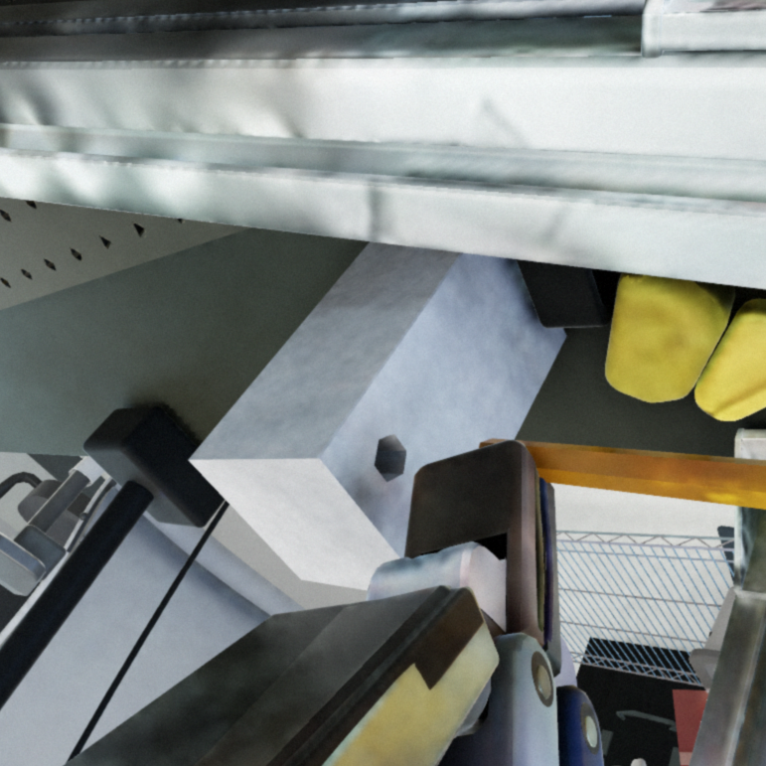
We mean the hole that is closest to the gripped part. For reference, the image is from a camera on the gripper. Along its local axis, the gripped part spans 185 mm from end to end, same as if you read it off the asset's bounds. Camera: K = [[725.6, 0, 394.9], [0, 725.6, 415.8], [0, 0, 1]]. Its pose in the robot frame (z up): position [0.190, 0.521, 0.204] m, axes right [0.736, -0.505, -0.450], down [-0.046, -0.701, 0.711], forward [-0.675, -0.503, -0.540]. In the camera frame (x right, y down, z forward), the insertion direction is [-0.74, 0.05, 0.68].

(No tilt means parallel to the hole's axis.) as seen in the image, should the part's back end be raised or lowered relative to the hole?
it should be raised.
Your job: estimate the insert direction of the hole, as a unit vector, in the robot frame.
[-1.00, 0.00, 0.00]
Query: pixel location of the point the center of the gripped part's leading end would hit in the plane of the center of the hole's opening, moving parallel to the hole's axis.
[375, 457]
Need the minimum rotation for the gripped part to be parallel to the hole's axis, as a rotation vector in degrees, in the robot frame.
[0, 5, 1]
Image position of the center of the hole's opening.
[390, 457]
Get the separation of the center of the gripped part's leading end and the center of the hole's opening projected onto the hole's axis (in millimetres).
29.0 mm
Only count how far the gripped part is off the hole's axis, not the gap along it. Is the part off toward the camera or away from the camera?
toward the camera
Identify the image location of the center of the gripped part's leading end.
[485, 456]
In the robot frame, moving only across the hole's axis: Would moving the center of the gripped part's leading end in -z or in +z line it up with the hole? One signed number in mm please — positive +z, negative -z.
-3.1
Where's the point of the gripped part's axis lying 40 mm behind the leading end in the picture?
[695, 476]
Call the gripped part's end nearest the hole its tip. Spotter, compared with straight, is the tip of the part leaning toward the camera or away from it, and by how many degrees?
Away from the camera, 3°
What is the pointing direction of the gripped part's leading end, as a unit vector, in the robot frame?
[-1.00, 0.02, -0.10]
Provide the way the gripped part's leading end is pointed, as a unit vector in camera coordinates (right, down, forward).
[-0.70, -0.04, 0.71]
